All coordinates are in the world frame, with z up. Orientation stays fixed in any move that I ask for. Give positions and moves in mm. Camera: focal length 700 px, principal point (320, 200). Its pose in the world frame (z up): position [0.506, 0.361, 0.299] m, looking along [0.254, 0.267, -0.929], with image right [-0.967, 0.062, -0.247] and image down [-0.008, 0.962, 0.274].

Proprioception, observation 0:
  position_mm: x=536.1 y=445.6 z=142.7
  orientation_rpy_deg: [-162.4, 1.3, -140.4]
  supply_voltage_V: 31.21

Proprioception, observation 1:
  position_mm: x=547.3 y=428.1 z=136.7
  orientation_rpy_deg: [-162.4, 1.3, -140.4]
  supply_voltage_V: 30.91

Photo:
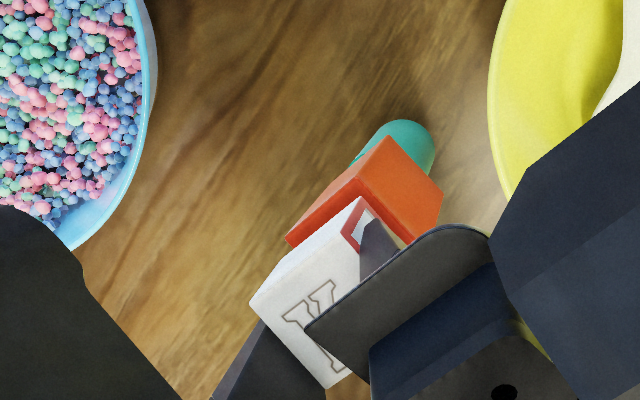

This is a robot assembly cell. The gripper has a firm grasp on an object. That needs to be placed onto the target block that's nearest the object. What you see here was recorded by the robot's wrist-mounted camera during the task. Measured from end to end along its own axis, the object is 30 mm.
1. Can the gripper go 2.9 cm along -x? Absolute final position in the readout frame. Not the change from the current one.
x=518.3 y=428.1 z=136.7

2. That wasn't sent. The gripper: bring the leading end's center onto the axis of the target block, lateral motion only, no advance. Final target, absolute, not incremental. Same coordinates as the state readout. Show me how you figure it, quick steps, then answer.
Now at x=547.3 y=428.1 z=136.7
Move by x=1.2 y=-3.8 z=0.0
x: 547.3 + 1.2 = 548.5
y: 428.1 - 3.8 = 424.3
z: 136.7 + 0.0 = 136.7
Answer: x=548.5 y=424.3 z=136.7

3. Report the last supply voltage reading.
30.91 V
